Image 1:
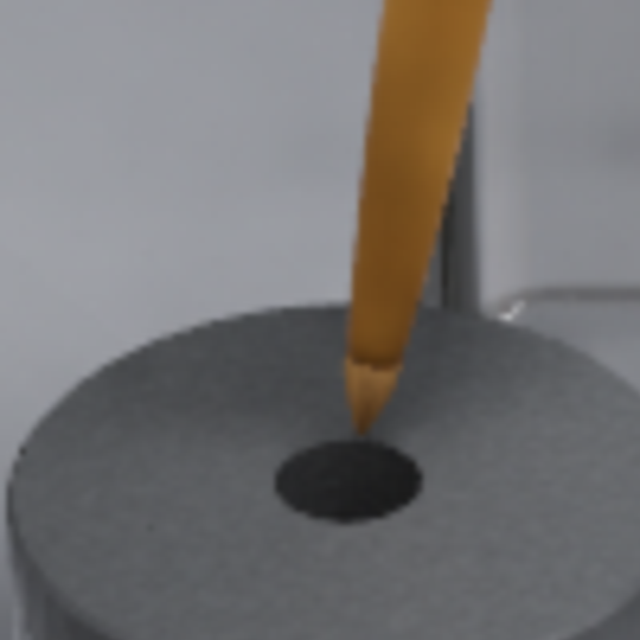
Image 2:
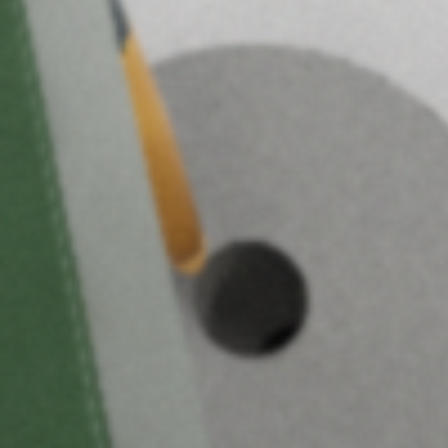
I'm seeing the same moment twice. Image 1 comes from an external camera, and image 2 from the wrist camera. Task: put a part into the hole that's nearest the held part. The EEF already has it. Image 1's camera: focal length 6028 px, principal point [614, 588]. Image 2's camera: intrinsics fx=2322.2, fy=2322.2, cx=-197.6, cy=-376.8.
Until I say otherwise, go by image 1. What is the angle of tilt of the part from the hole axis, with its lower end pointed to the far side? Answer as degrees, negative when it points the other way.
-5
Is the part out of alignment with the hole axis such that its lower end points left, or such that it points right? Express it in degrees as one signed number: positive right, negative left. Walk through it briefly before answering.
Lower end at [360, 436]
30 mm back along its center line: [429, 45]
If it were straight, that would be at [350, 58]
The difference has a component of 79.8 px right
At about 15.07 px/mm, that's 79.8 / 15.07 = 5.3 mm
Its rear end leans asin(5.3 / 30) = 10° that way, so its lower end points left
So: -10
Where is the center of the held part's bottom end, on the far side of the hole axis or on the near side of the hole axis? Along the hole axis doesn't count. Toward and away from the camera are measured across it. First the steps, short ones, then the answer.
Image 1: lower end at [360, 436], hole at [348, 481]
Image 2: lower end at [196, 273], hole at [249, 298]
Let g be the gap along the axis, d the offset away from image 1's camera, and s the offset to the right in image 1
s ≈ 0.9 mm
In image 1 it looks 3.0 mm out along the axis: 0.83 g + 0.56 d = 3.0
In image 2 it looks -2.7 mm across the axis (right is positive): -0.68 d + 0.73 s = -2.7
Solving: g = 0.3 mm, d = 4.9 mm
So: far side
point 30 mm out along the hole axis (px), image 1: [338, 100]
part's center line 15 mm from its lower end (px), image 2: [159, 196]
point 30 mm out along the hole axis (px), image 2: [190, 207]
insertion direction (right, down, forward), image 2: [0.31, 0.47, 0.83]
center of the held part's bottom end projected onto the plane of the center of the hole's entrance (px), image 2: [197, 274]
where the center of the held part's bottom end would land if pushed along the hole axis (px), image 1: [360, 440]
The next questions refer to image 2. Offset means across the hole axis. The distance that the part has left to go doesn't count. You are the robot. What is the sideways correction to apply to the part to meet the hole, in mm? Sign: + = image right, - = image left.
+4.4 mm
